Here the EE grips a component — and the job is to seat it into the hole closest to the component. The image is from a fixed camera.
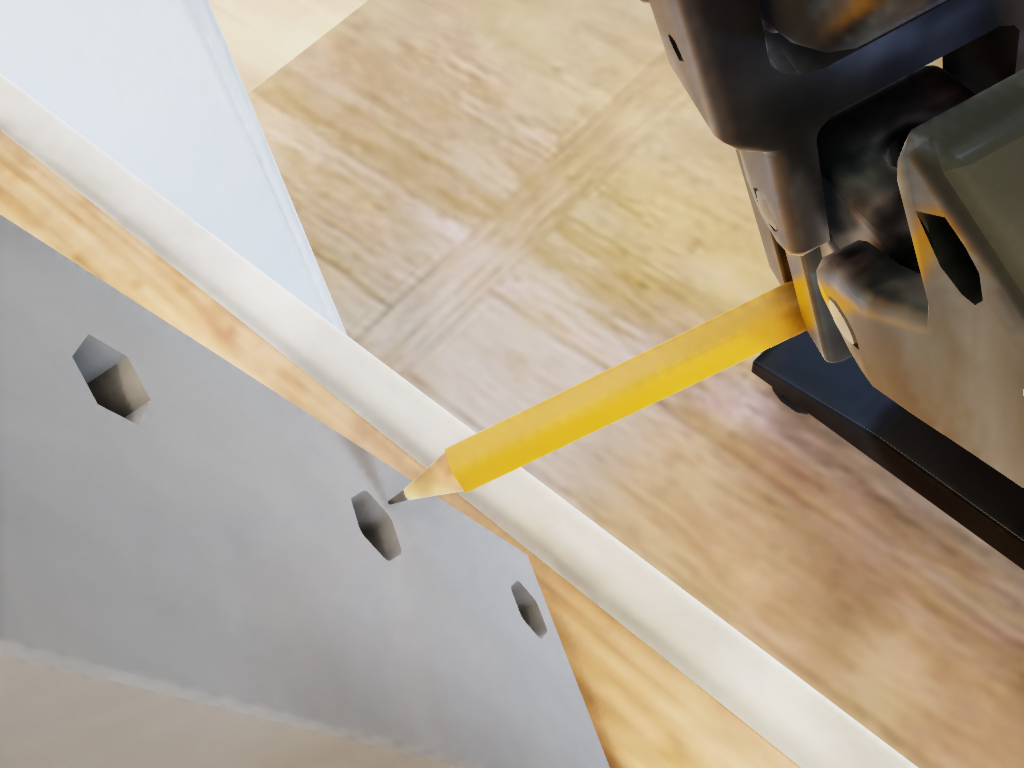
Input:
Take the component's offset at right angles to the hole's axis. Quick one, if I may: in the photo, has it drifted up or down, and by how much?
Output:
Up, 1.9 mm
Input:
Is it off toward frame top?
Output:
Yes
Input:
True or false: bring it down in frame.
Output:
True
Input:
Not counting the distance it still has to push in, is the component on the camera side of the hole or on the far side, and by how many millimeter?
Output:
On the far side, 7.7 mm.
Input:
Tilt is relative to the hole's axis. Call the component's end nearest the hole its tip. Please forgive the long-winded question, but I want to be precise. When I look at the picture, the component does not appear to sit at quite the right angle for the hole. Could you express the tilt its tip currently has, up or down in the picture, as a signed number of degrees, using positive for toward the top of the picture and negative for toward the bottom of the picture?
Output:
+5.0°
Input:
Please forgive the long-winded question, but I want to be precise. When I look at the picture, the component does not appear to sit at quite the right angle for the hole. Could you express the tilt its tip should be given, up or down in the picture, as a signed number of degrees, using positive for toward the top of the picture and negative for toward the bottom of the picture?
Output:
-5.0°
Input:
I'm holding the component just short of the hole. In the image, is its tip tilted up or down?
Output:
Up
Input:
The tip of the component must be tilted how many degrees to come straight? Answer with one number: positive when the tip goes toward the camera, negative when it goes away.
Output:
-4.0°
